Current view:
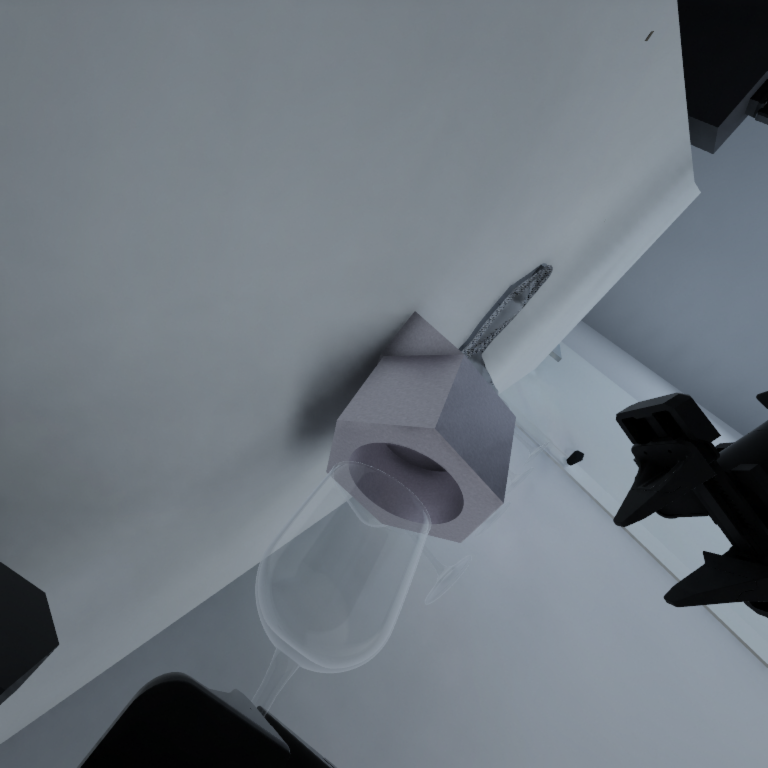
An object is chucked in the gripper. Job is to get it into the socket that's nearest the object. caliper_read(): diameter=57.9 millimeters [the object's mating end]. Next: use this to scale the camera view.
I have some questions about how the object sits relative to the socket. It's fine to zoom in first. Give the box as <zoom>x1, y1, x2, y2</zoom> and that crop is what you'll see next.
<zoom>230, 280, 660, 710</zoom>
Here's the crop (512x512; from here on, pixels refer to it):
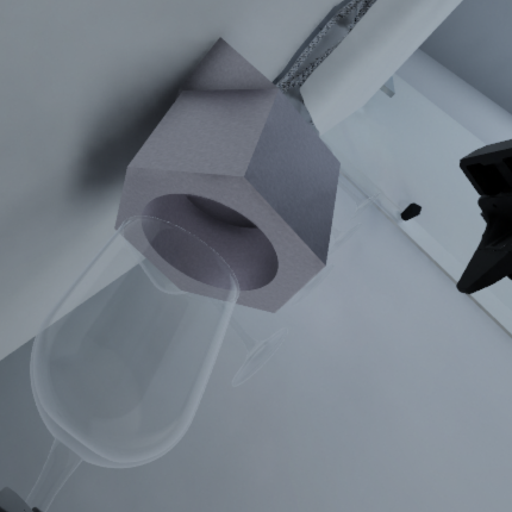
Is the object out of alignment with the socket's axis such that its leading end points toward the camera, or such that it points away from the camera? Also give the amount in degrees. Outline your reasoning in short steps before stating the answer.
If it were straight, the object would be seen about 62° from end-on
It's seen about 66° from end-on
Its tail end leans 66 - 62 = 4° away from the camera, so its leading end points toward the camera
Final answer: Toward, 4°
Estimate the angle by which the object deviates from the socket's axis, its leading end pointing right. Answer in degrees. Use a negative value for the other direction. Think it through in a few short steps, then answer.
Leading end at [177, 261]
50 mm back along its center line: [102, 388]
If it were straight, that would be at [115, 394]
The difference has a component of 14.0 px left
At about 3.17 px/mm, that's 14.0 / 3.17 = 4.4 mm
Its tail end leans asin(4.4 / 50) = 5° that way, so its leading end points right
Final answer: +5
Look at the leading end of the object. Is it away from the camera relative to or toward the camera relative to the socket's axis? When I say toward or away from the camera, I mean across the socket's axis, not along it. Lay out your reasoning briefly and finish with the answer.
Leading end at [177, 261], socket at [205, 245]
Gap along the axis ≈ 9.2 mm
Pushed straight in, it lands at [186, 243]
Its miss has a component of 6.3 px away from the camera
Scale that way ≈ 1.3 px/mm
Offset = 6.3 / 1.3 = 4.8 mm
Final answer: Away
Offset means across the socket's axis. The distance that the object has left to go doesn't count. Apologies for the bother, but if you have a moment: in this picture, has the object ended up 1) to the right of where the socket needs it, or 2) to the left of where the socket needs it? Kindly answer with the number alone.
2
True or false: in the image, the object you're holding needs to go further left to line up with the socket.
False
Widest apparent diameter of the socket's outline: 148 px
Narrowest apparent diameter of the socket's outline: 80 px
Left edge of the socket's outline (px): [141, 214]
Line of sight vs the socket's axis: 58°
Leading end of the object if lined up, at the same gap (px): [197, 264]
